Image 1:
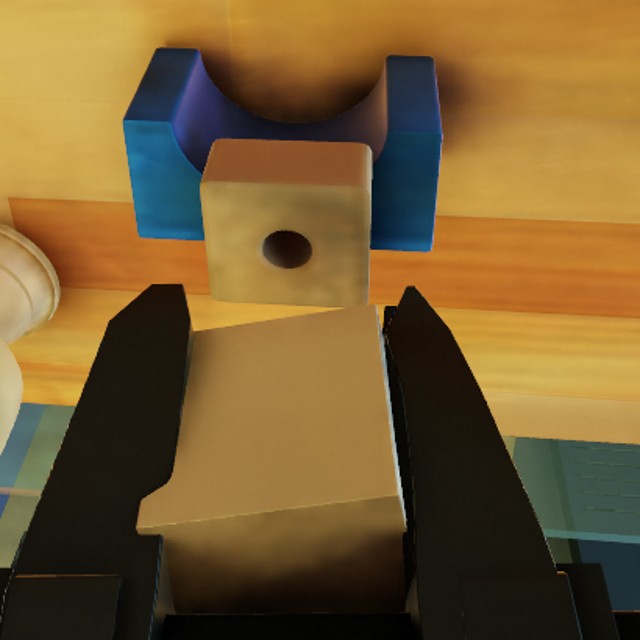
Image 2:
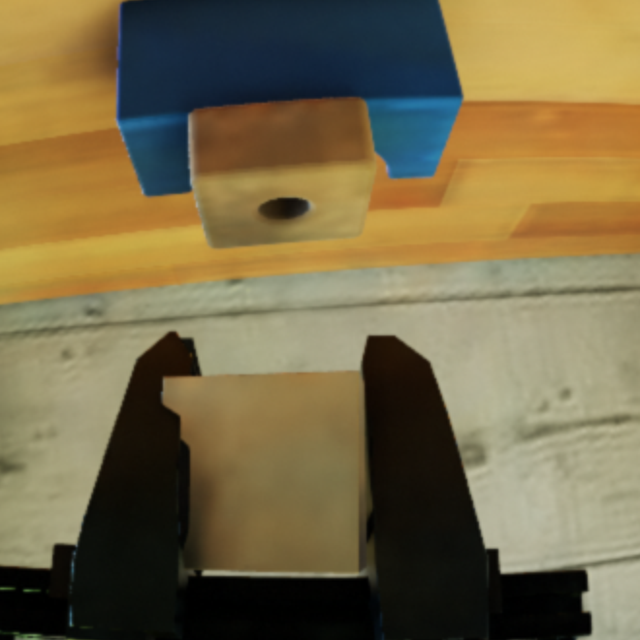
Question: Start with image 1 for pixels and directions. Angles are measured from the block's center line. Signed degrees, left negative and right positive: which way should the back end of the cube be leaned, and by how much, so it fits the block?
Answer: -5°
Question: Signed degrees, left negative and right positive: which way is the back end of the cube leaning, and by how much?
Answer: +5°
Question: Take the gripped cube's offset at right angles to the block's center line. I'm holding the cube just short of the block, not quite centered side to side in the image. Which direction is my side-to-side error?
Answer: Rightward.
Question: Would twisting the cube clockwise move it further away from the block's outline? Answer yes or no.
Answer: No
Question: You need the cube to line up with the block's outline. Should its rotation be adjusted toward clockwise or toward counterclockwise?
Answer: It should be adjusted toward clockwise.
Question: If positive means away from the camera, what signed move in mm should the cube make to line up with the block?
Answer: +2 mm
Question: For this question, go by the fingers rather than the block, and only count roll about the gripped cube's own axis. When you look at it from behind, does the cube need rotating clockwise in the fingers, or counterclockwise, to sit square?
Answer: clockwise
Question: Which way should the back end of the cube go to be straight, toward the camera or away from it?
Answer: Away from the camera, by 3°.
